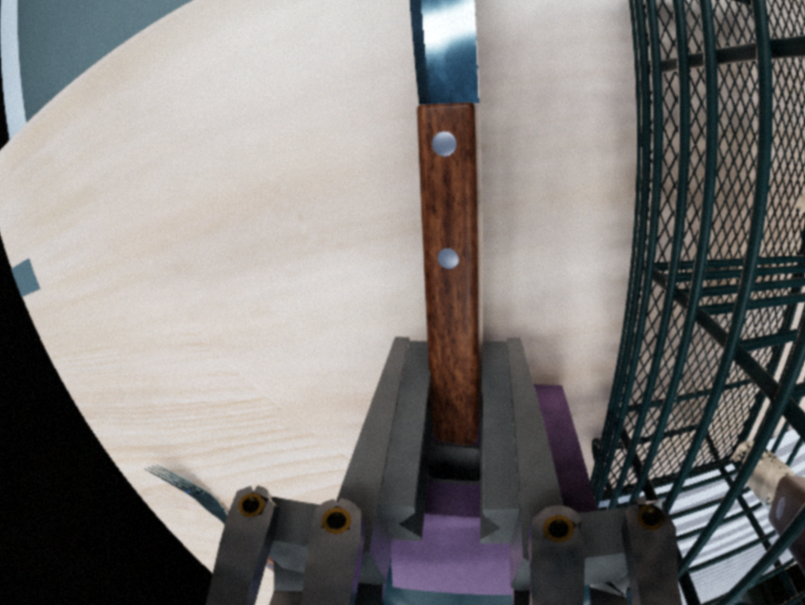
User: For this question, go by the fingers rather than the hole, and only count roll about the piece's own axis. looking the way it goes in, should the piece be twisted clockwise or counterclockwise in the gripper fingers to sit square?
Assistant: counterclockwise
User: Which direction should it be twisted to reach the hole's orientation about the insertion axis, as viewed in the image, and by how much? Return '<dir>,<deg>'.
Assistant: counterclockwise,11
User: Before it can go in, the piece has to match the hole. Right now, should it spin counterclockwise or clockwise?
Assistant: counterclockwise
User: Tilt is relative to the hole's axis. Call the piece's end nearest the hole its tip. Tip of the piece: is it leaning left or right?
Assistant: Right.
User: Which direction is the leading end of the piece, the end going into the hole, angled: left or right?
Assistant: right
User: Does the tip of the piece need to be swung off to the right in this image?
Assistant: No.
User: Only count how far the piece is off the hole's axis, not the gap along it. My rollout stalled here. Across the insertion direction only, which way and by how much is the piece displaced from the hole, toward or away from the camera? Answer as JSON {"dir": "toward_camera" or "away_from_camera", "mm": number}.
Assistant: {"dir": "away_from_camera", "mm": 10.7}
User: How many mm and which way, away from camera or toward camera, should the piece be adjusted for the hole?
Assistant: 10.7 mm toward the camera.
